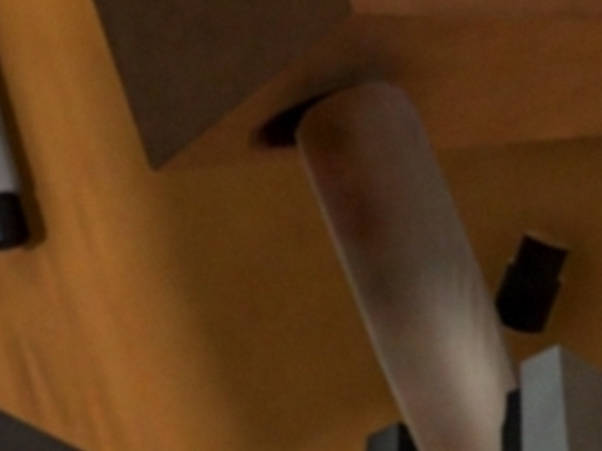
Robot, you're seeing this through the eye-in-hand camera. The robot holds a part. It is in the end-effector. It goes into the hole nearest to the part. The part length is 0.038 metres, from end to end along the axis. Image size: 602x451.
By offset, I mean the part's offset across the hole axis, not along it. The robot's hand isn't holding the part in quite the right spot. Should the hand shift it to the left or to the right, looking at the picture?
It should shift it to the left.
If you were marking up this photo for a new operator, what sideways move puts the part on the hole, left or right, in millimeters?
Left, 3 mm
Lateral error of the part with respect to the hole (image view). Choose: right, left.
Right
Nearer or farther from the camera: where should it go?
farther
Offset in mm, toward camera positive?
5 mm
